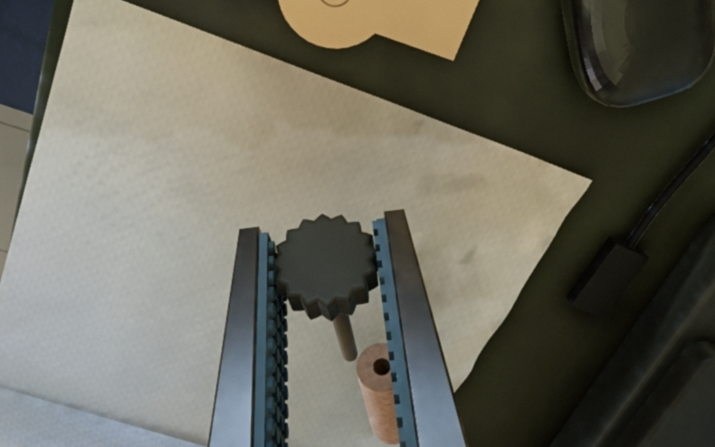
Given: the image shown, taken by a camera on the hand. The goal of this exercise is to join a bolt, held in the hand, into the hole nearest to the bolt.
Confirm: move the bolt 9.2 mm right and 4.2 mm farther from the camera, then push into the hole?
Not yet. Tilt the bolt's back end 3 deg farther from the camera, pivoting on its leading end. Then make that move, and slide it straight in.
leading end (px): [350, 354]
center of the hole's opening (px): [381, 366]
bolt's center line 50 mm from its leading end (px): [329, 277]
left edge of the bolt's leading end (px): [342, 356]
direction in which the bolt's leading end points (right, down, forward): [0.12, 0.62, 0.78]
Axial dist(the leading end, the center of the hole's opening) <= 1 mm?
no
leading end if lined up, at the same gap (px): [376, 335]
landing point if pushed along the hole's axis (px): [358, 384]
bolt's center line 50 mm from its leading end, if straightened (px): [327, 269]
